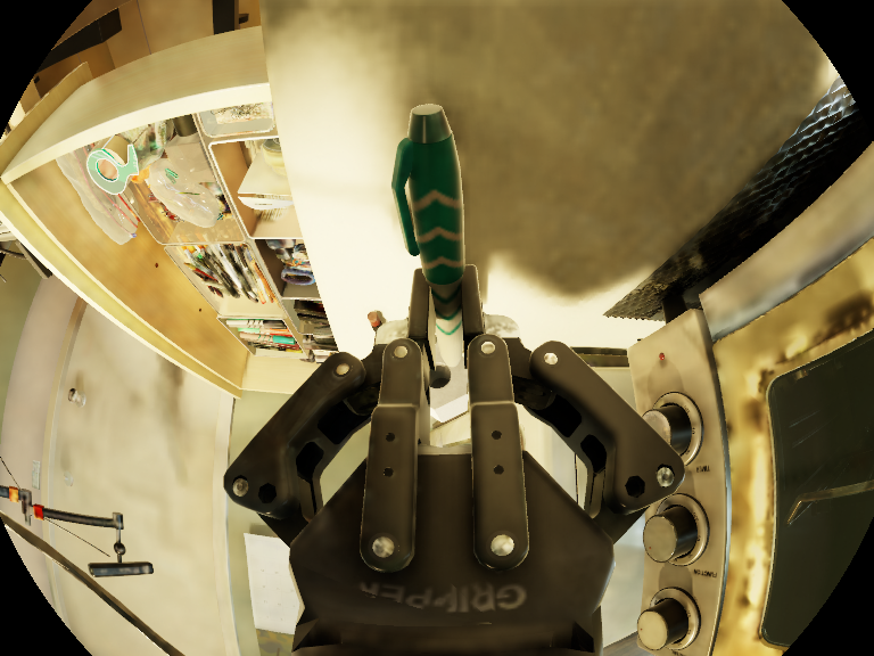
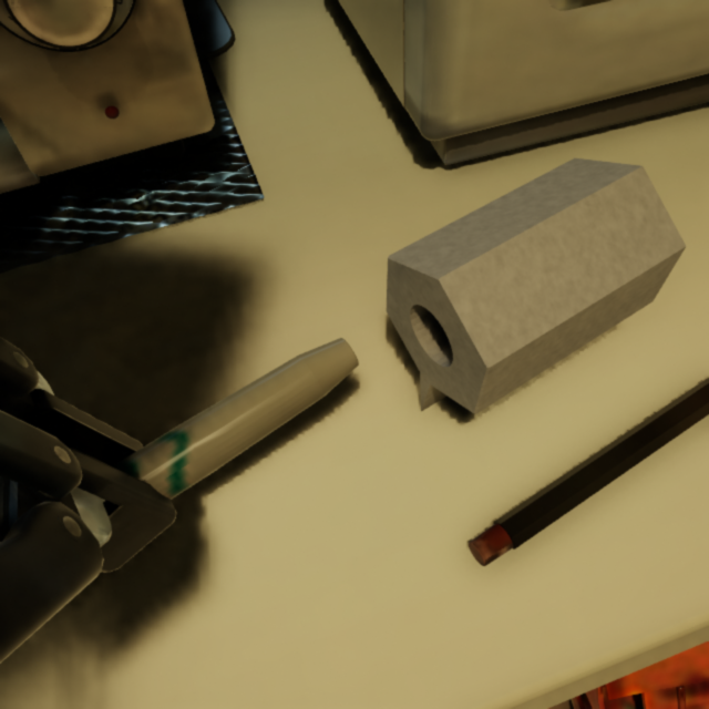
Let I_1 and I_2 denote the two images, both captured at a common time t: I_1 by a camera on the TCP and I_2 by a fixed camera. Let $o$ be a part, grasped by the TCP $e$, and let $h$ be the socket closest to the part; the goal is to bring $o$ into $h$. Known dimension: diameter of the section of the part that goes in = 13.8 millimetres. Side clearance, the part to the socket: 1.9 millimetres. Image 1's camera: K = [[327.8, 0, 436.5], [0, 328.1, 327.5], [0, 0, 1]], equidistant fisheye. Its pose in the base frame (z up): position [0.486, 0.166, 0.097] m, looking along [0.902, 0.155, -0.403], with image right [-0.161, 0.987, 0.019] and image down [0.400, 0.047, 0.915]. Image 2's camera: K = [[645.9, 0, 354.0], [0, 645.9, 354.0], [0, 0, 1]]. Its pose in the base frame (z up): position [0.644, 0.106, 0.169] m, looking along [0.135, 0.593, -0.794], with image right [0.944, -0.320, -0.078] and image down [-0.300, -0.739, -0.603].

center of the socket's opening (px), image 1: (437, 375)
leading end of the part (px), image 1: (452, 360)
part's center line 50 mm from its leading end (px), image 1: (448, 315)
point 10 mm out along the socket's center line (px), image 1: (435, 370)
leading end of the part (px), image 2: (350, 351)
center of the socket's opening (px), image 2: (430, 336)
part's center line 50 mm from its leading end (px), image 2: (178, 459)
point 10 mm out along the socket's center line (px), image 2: (398, 355)
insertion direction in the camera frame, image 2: [0.84, -0.47, 0.28]
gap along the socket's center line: 17.7 mm
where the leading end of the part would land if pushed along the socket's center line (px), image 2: (406, 319)
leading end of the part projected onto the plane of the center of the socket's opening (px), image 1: (453, 369)
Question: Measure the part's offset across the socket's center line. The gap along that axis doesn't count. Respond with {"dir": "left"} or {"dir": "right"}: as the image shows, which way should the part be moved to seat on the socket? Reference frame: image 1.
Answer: {"dir": "left"}
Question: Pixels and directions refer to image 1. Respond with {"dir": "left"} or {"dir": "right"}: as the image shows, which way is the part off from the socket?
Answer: {"dir": "right"}
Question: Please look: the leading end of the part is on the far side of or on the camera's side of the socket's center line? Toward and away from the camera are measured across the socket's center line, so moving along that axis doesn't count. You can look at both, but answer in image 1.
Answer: far side
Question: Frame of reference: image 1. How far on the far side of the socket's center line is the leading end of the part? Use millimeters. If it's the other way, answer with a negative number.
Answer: 1.4
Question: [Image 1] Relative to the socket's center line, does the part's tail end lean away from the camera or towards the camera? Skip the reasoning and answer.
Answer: away
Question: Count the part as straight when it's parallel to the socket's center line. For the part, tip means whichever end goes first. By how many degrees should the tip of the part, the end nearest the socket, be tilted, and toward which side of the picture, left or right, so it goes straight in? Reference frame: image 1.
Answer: 2° to the right
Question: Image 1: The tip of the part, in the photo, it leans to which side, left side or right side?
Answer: left
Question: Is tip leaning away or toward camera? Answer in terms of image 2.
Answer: toward
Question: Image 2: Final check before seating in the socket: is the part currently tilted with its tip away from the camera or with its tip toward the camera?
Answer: It is tilted with its tip 5° toward the camera.
